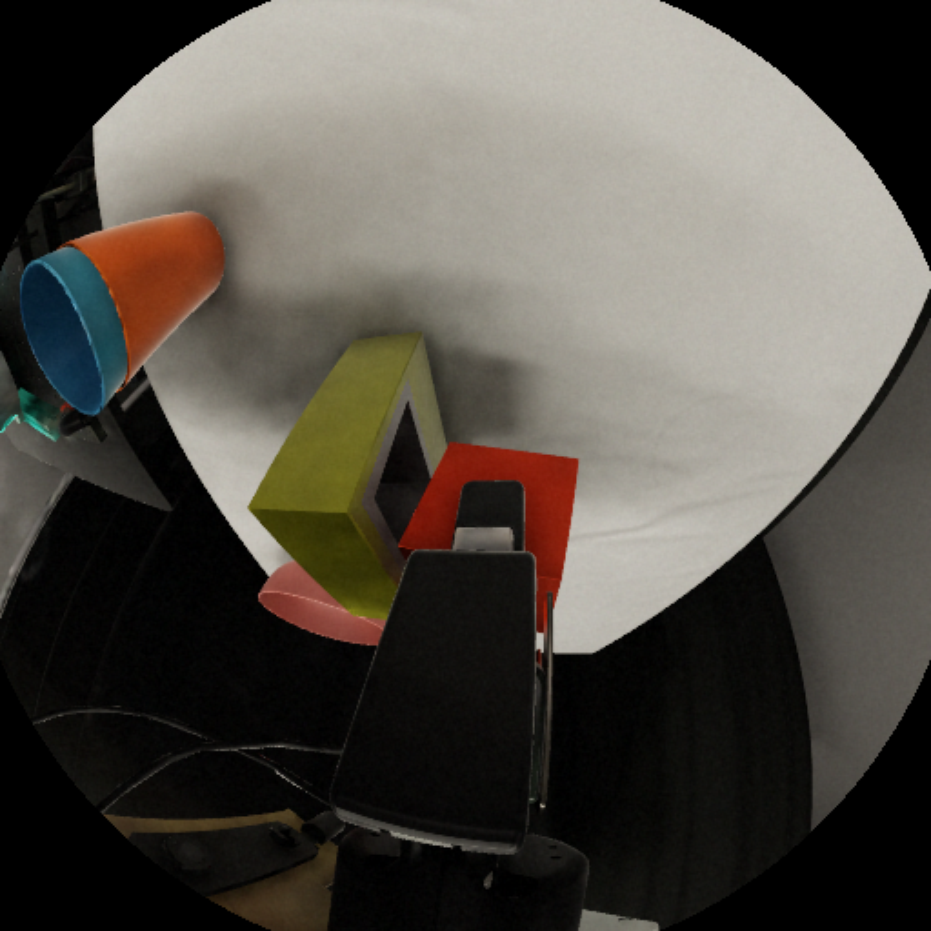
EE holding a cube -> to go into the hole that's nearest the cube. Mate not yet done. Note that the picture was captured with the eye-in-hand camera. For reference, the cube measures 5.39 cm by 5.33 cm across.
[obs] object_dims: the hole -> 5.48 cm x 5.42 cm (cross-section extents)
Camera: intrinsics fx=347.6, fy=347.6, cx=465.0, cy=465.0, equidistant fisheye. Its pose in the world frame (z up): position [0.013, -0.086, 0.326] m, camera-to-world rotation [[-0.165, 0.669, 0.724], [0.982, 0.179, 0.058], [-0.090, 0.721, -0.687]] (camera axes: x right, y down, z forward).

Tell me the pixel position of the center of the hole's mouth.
(410, 488)
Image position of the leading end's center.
(438, 528)
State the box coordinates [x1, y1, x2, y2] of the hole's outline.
[374, 399, 432, 574]
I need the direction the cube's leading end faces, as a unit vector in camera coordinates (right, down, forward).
[-0.95, -0.14, 0.29]
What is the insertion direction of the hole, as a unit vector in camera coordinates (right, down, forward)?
[-0.99, 0.02, 0.15]
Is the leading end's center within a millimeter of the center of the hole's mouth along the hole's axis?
no
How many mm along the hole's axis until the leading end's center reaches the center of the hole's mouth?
11.6 mm
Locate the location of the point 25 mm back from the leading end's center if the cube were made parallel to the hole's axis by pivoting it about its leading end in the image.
(496, 529)
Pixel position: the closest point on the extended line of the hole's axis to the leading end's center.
(436, 488)
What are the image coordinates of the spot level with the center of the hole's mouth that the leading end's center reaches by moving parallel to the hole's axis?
(412, 528)
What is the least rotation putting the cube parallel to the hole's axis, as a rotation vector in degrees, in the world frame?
[-12, -4, 0]
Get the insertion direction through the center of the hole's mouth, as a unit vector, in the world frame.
[0.29, -0.96, 0.00]
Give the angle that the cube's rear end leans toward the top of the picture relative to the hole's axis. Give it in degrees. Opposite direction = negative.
-10
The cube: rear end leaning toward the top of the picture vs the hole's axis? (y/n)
no
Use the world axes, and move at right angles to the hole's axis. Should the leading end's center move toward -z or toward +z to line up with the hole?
-z
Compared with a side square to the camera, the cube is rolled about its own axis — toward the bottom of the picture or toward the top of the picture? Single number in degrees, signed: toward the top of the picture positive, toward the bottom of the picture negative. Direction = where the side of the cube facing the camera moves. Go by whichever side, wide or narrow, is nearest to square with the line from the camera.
31
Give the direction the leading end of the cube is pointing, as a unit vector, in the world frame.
[0.28, -0.94, -0.21]
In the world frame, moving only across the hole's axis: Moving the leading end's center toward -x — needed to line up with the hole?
yes
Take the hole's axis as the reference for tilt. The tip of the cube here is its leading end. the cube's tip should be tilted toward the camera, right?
yes
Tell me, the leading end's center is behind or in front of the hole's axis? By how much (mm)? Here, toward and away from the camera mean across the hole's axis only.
Can't tell exactly from this view: probably between 1.0 mm behind and 12.0 mm behind. A closer look or another angle would help.
